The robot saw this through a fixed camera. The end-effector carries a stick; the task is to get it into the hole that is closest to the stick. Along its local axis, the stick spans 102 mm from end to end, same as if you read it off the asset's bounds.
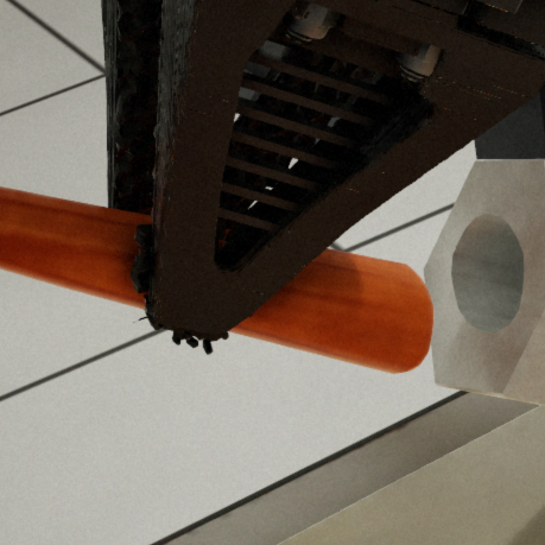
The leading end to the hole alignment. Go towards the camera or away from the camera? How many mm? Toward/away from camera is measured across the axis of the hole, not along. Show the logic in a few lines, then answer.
Leading end at (413, 322), hole at (488, 274)
Gap along the axis ≈ 16.0 mm
Pushed straight in, it lands at (483, 336)
Its miss has a component of 8.2 px towards the camera
Scale that way ≈ 2.61 px/mm
Offset = 8.2 / 2.61 = 3.1 mm
Final answer: away, 3.1 mm

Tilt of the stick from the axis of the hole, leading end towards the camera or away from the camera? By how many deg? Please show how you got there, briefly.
Leading end at (413, 322)
50 mm back along its center line: (177, 268)
If it were straight, that would be at (176, 274)
The difference has a component of 0.4 px towards the camera
At about 2.19 px/mm, that's 0.4 / 2.19 = 0.2 mm
Its tail end leans asin(0.2 / 50) = 0° that way
Final answer: 0°

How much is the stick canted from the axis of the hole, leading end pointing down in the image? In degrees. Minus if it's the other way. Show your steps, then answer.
Leading end at (413, 322)
50 mm back along its center line: (177, 268)
If it were straight, that would be at (176, 274)
The difference has a component of 7.0 px up in the image
At about 5.52 px/mm, that's 7.0 / 5.52 = 1.3 mm
Its tail end leans asin(1.3 / 50) = 1° that way, so its leading end points down in the image
Final answer: +1
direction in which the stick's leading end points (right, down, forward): [0.85, 0.21, 0.48]
